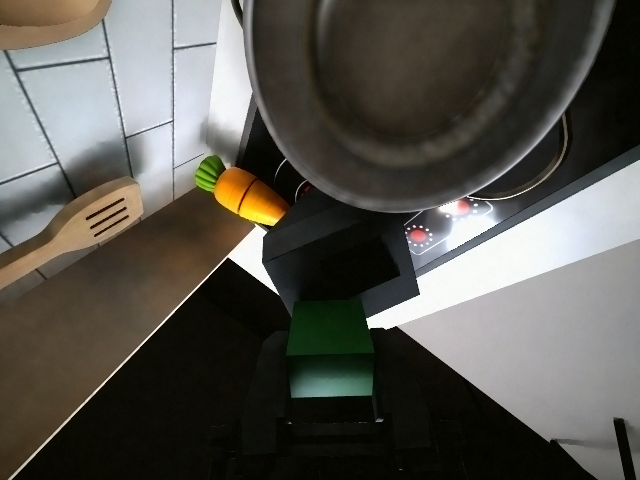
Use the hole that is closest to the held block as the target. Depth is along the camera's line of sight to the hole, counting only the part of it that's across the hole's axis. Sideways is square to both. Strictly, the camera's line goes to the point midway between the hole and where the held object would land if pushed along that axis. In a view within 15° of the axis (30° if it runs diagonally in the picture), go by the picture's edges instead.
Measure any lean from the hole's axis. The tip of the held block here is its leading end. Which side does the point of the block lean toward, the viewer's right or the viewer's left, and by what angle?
The viewer's right, 11°

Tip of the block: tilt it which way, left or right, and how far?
11° to the left

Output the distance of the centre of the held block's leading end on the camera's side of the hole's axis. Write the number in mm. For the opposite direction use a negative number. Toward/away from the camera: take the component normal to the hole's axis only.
-14.8

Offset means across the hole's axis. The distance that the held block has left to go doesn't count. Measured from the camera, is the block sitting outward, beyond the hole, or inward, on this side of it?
Outward

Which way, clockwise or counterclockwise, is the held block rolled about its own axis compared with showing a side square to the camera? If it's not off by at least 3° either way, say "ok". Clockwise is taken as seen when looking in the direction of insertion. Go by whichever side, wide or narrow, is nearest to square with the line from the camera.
ok

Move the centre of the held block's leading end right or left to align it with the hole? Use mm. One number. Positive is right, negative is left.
+30.7

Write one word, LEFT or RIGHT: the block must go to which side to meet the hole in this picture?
RIGHT

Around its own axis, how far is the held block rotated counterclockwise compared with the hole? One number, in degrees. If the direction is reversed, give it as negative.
-18

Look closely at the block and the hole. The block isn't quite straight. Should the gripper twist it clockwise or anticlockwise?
anticlockwise

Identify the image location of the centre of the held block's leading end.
(328, 319)

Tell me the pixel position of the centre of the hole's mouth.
(362, 268)

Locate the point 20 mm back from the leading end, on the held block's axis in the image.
(329, 346)

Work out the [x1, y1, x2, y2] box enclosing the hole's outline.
[319, 231, 400, 303]

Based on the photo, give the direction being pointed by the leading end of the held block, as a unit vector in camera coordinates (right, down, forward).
[0.00, -0.39, 0.92]

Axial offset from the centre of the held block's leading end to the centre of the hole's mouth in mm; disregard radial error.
7.3 mm

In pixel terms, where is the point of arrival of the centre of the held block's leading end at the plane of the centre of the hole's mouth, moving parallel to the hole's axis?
(325, 311)

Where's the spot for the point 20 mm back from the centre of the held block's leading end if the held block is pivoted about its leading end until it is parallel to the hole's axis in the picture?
(337, 344)
